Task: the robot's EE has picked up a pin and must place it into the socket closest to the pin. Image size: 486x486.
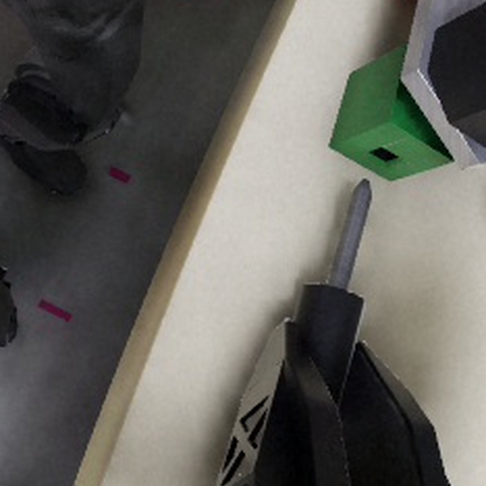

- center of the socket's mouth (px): [383, 156]
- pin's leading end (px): [366, 179]
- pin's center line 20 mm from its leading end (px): [345, 256]
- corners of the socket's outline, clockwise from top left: [367, 153], [382, 147], [400, 158], [385, 164]
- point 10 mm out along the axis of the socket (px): [375, 191]
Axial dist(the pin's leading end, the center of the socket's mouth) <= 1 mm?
no
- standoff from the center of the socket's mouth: 9.4 mm
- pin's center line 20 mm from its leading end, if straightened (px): [345, 255]
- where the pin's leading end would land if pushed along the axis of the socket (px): [374, 146]
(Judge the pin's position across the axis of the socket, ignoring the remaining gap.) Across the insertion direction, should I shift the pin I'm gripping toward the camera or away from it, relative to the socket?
I should shift it away from the camera.
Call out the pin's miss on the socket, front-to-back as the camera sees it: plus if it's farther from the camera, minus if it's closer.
-3.9 mm
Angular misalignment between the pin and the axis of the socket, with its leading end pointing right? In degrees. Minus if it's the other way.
0
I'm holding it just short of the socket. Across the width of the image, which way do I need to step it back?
To the right.
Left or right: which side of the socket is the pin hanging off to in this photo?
left
